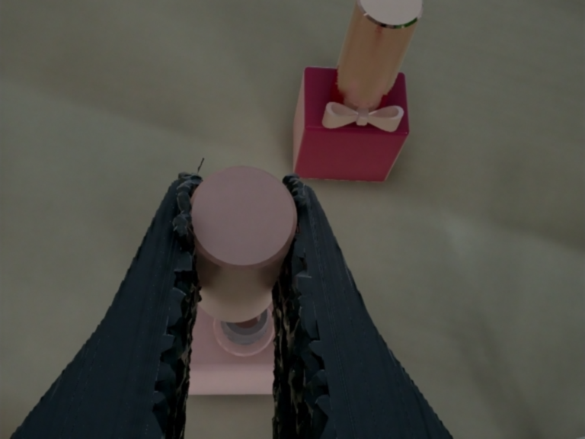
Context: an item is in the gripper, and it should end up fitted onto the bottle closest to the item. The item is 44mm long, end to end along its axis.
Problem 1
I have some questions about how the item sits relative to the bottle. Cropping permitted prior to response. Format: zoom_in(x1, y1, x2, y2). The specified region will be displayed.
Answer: zoom_in(100, 180, 310, 390)
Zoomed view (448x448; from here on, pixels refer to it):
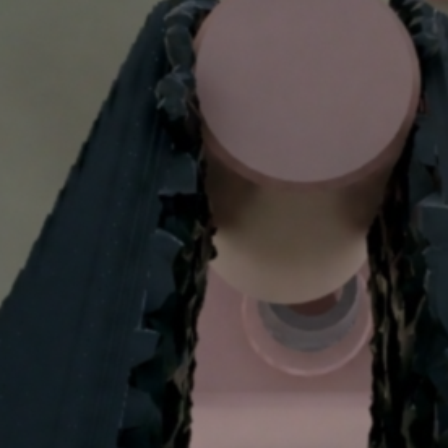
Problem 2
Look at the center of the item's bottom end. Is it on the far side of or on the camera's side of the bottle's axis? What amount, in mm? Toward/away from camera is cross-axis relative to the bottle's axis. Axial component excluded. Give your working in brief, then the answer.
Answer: Lower end at (287,211), bottle at (311,285)
Gap along the axis ≈ 20.5 mm
Pushed straight on, it lands at (282,270)
Its miss has a component of 11.3 px away from the camera
Scale that way ≈ 9.13 px/mm
Offset = 11.3 / 9.13 = 1.2 mm
=> far side, 1.2 mm
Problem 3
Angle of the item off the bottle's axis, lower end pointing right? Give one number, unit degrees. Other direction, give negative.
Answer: -1
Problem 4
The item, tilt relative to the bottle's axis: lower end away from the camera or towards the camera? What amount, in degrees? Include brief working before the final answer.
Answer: If it were straight, the item would be seen about 18° from end-on
It's seen about 12° from end-on
Its tail end leans 18 - 12 = 6° towards the camera, so its lower end points away from the camera
=> away, 6 degrees
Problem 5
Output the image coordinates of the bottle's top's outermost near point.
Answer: (306,332)
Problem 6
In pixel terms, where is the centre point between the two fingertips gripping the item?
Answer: (301,41)
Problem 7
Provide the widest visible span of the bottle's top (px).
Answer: 97 px
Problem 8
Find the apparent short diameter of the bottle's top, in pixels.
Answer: 92 px
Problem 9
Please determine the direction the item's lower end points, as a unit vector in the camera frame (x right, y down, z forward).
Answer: [-0.11, 0.28, 0.95]
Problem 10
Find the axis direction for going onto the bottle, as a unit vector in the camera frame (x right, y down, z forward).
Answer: [-0.10, 0.39, 0.92]
